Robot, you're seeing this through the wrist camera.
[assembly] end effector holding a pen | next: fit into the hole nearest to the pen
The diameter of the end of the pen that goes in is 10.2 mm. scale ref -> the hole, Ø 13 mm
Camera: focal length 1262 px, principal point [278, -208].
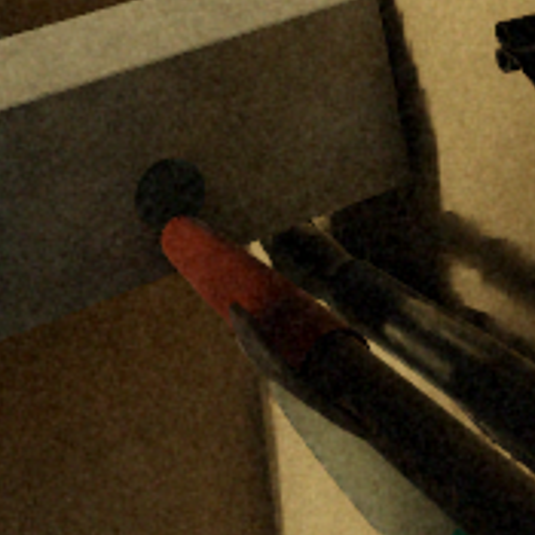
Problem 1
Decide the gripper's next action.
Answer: Swing the pen's tail end 3° left, pivoting on its leading end. Move the pen 6.0 mm toward the top of the picture. Then guide it straight in.
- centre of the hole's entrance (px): [170, 195]
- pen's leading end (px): [181, 236]
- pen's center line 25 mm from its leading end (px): [241, 287]
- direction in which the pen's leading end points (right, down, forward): [-0.44, 0.00, 0.90]
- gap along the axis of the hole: 4.0 mm
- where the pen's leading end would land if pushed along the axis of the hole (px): [173, 229]
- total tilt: 3°
